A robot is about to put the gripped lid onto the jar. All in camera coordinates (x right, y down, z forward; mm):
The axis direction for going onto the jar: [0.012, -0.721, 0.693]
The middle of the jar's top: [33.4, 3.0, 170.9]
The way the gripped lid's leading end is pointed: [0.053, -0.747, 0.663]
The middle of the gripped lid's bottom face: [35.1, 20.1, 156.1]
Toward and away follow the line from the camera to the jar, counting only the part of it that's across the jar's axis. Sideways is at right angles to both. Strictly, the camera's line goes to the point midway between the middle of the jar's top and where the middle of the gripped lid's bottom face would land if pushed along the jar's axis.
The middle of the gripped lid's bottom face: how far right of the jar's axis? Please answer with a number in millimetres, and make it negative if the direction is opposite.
1.7
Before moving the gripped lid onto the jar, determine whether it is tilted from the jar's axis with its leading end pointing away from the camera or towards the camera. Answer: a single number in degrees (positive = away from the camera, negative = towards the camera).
-2
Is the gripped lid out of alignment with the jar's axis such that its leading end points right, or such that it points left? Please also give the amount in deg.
3 degrees right
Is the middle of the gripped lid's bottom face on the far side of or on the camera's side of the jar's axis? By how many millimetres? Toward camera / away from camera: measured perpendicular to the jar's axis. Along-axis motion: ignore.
1.7 mm to the far side
